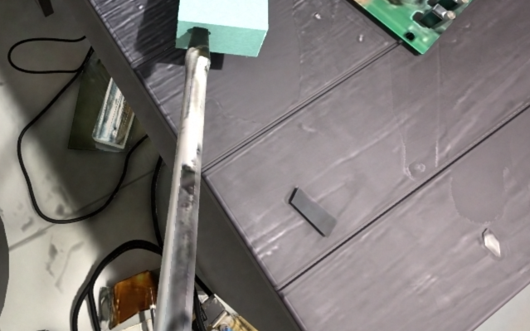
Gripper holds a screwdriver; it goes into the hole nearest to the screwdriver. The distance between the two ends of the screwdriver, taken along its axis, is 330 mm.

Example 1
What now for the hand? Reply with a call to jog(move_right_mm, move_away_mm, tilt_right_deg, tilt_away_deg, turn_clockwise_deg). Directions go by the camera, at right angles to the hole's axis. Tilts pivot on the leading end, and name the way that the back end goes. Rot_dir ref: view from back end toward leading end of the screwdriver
jog(-0.6, 3.6, 0, 22, 0)
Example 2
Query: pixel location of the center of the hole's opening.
[198, 32]
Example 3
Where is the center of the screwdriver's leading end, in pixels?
[200, 28]
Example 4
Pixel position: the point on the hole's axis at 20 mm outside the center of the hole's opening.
[195, 72]
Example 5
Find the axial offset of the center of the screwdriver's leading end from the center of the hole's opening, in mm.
0.9 mm
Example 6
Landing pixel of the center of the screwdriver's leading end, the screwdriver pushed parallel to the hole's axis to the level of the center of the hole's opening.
[200, 26]
